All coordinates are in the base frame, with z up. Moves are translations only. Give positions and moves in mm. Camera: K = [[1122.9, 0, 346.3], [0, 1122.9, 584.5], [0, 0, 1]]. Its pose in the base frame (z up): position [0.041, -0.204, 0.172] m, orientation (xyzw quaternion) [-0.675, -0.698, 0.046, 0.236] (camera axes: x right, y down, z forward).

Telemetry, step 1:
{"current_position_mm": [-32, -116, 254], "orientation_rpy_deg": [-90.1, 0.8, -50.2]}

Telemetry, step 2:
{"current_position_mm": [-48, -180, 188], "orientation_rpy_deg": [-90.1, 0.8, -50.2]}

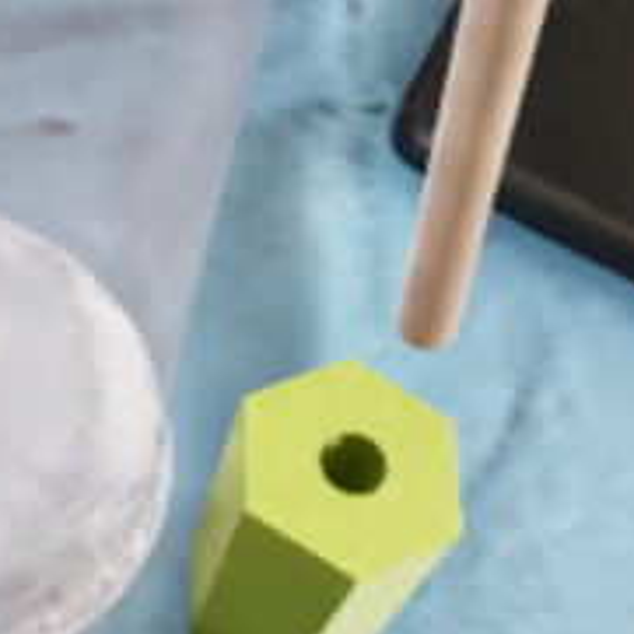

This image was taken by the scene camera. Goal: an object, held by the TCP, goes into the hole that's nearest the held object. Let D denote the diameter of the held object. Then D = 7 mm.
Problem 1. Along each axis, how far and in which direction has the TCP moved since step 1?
[-16, -64, -66]
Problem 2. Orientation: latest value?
[-90.1, 0.8, -50.2]
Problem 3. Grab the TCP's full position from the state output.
[-48, -180, 188]
